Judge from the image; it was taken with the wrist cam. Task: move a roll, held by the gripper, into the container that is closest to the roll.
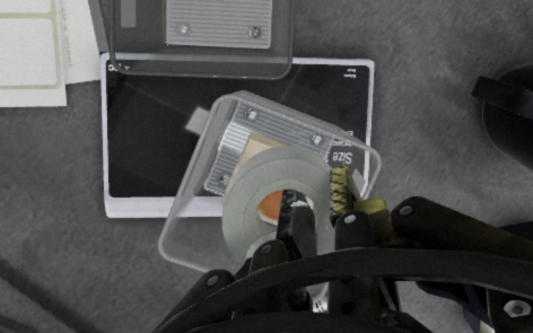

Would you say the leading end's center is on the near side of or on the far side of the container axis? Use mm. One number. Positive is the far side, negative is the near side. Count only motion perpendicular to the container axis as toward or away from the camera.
-16

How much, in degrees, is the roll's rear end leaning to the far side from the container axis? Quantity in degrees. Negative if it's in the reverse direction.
-2

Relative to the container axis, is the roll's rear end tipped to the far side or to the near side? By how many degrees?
2 degrees to the near side

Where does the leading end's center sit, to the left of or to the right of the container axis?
Right

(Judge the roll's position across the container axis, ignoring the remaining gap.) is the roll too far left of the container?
no
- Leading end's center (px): (284,201)
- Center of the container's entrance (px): (271,204)
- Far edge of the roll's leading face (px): (286,256)
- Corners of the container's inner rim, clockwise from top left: (221,94), (382,156), (317,305), (156,254)
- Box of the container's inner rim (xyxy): [156, 94, 382, 305]
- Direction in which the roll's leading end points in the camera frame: [-0.09, -0.10, 0.99]
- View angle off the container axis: 25 degrees
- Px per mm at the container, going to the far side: 1.7
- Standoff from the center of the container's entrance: 33 mm
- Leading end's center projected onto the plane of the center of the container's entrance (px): (282,175)
